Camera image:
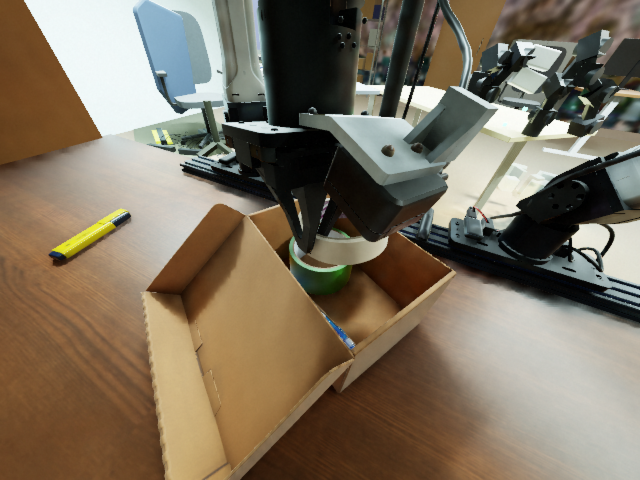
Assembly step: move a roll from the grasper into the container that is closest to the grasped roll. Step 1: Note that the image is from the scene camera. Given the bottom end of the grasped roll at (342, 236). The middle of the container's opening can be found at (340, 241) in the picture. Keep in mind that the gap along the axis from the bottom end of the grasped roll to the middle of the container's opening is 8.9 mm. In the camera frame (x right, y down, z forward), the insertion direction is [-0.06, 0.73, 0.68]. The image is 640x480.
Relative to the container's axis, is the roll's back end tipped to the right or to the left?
left
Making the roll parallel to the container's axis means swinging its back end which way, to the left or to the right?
right
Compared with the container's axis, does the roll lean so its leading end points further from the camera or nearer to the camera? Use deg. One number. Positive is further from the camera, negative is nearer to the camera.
-6.1
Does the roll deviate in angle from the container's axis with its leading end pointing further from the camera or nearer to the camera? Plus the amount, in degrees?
6.1° nearer
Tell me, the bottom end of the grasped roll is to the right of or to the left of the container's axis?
right
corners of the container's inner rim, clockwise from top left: (248, 216), (335, 189), (451, 272), (350, 351)
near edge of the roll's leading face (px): (337, 265)
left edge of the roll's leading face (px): (301, 234)
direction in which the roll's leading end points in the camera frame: [0.06, 0.82, 0.58]
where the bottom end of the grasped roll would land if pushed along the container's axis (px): (341, 242)
